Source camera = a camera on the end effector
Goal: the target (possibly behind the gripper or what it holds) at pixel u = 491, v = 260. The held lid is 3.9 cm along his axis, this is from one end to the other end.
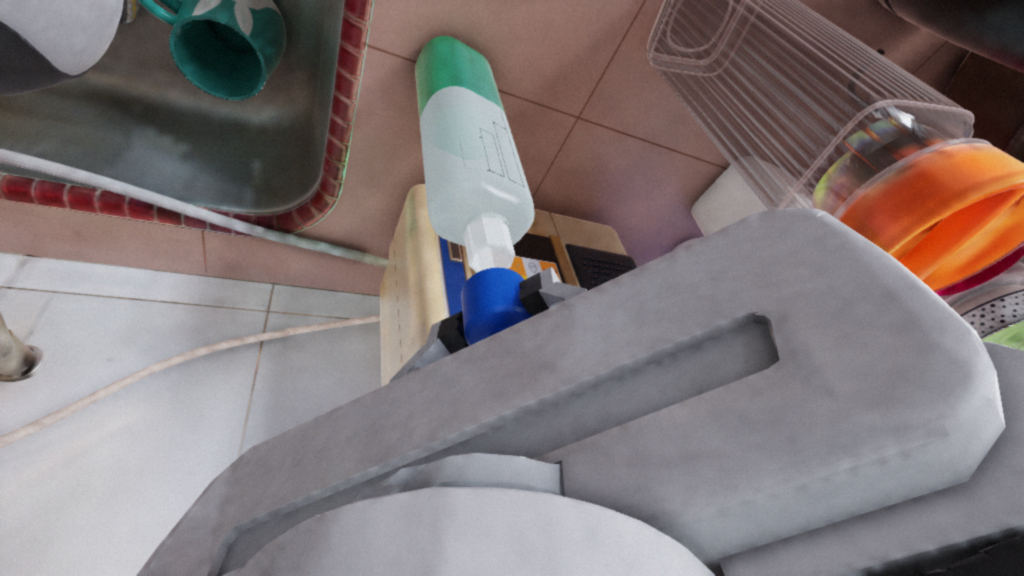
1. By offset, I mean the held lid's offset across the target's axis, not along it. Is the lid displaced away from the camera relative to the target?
No
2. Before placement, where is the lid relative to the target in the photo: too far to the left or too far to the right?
It's too far to the left.
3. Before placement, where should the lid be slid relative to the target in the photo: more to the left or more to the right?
It should be slid more to the right.
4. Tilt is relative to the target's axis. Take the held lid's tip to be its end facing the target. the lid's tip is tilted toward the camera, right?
no
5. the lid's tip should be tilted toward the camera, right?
yes
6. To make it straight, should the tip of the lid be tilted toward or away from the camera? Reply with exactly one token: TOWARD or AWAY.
TOWARD
